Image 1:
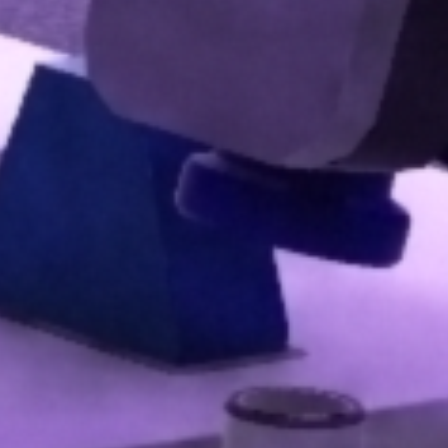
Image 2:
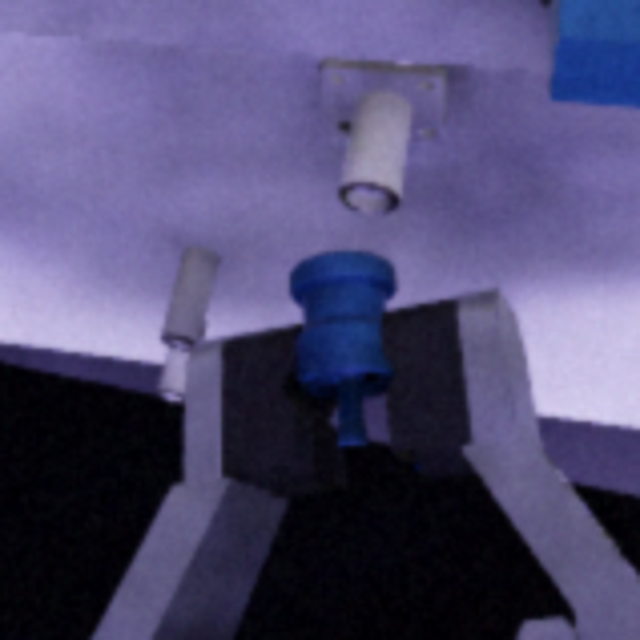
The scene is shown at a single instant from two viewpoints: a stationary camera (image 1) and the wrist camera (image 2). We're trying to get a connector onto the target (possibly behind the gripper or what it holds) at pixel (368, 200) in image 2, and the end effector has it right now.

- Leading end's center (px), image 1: (286, 238)
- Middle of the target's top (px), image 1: (295, 402)
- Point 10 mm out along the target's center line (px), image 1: (306, 236)
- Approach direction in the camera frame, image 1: [-0.06, 0.98, 0.21]
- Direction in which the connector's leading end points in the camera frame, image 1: [-0.24, 0.96, 0.10]
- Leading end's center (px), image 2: (342, 270)
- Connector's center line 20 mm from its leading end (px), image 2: (352, 431)
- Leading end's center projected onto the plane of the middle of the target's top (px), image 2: (354, 200)
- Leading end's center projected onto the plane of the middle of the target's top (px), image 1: (275, 407)
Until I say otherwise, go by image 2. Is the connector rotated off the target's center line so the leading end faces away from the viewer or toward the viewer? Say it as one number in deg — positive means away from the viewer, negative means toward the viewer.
0
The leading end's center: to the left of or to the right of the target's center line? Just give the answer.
Left
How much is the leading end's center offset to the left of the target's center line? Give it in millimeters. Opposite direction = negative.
2
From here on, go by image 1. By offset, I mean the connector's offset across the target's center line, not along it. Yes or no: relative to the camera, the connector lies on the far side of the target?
No
